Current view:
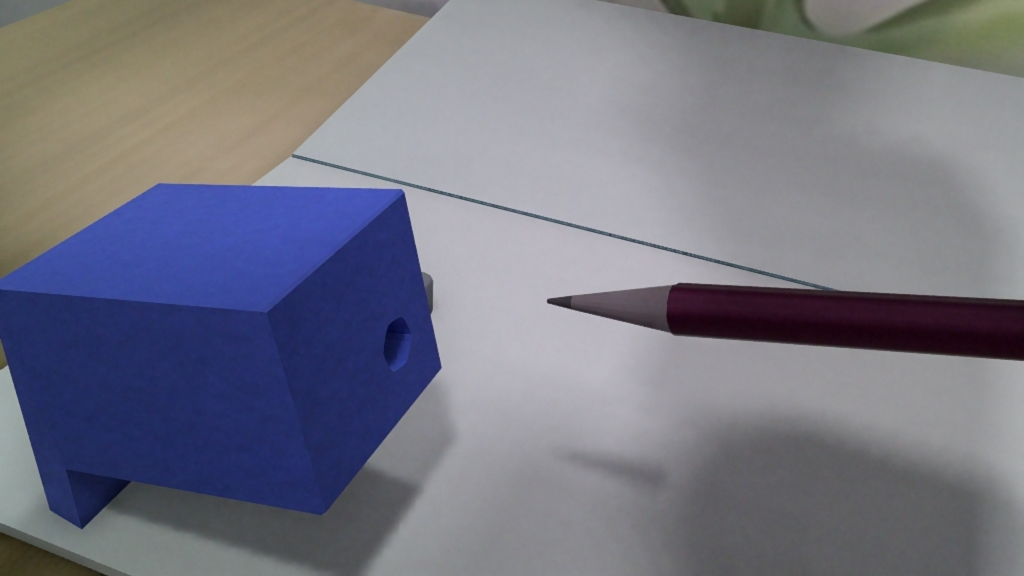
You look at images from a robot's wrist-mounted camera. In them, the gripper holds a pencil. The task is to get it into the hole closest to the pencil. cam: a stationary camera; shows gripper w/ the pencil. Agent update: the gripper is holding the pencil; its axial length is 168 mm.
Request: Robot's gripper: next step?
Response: Move the pencil 9.2 mm down in the image and 1.9 mm closer to the camera. Then push it straight in.
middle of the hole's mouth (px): (397,344)
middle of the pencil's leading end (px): (547,301)
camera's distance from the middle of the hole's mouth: 17.5 cm
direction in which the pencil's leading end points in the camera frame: [-0.91, -0.05, 0.41]
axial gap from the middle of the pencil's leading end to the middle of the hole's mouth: 26.2 mm
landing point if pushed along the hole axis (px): (407,291)
